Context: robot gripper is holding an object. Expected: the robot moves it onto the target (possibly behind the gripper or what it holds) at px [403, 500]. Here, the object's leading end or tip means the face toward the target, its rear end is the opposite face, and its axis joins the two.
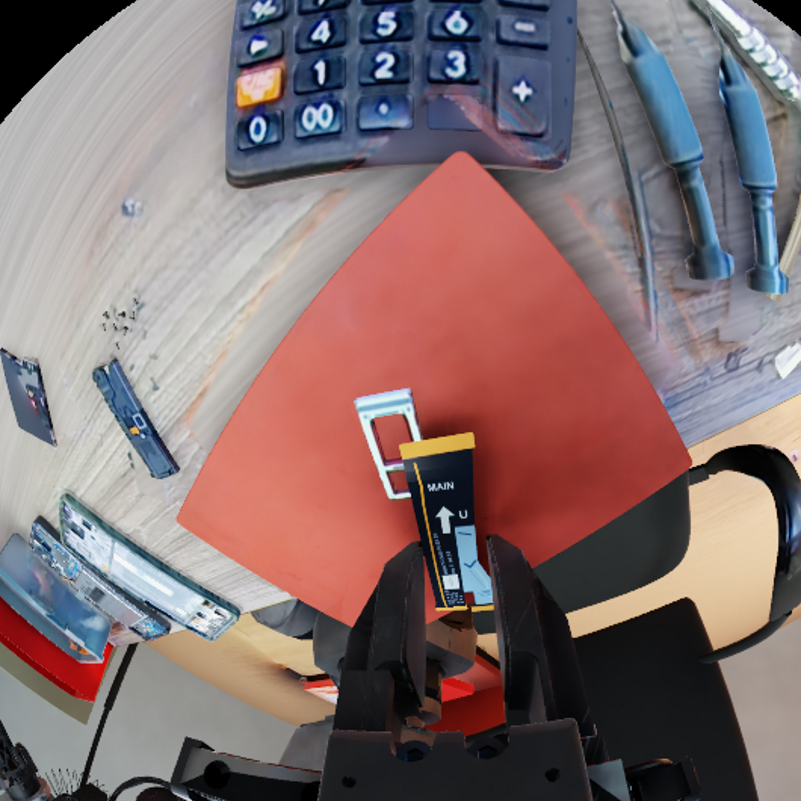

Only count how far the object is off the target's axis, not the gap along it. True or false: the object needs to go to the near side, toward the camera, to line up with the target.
True
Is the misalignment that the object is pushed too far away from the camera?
Yes
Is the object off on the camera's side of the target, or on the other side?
the other side
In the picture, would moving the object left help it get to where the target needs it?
Yes
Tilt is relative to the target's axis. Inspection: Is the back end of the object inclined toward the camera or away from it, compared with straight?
The back end is inclined 5° away from the camera.
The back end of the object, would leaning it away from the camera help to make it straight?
No
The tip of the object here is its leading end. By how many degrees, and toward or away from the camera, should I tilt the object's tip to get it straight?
5 degrees, away from the camera.
